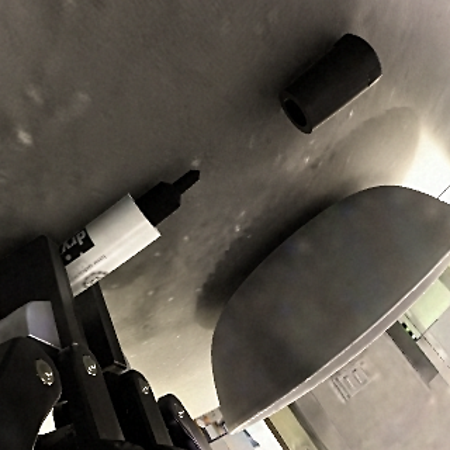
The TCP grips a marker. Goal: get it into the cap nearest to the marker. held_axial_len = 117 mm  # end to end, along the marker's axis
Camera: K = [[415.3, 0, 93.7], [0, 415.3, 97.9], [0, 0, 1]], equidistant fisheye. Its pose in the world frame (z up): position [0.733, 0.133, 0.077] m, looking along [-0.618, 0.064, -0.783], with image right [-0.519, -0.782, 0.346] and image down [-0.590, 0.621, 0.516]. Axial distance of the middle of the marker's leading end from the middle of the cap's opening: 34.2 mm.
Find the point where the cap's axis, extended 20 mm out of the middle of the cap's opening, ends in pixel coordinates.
(245, 150)
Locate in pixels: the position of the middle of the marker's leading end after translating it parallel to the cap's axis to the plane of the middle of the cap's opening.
(288, 106)
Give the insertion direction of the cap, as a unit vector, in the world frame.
[-0.10, -0.99, 0.01]
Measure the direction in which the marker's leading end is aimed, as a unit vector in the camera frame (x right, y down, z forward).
[0.79, -0.61, 0.03]
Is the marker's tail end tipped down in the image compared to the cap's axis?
Yes
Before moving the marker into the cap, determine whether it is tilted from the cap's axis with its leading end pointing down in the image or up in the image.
Up
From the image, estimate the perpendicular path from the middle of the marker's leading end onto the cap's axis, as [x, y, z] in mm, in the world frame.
[0.0, 0.0, 3.5]
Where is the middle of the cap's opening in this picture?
(295, 112)
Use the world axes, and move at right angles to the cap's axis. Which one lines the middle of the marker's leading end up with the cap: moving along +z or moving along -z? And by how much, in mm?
+z, 3 mm
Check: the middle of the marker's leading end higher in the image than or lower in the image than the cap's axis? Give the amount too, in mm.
Higher, 3 mm
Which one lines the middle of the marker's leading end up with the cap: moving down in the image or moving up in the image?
Down
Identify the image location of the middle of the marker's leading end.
(200, 170)
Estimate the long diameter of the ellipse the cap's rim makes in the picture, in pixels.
34 px
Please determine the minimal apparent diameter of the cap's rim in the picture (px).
12 px
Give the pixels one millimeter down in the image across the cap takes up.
3.2
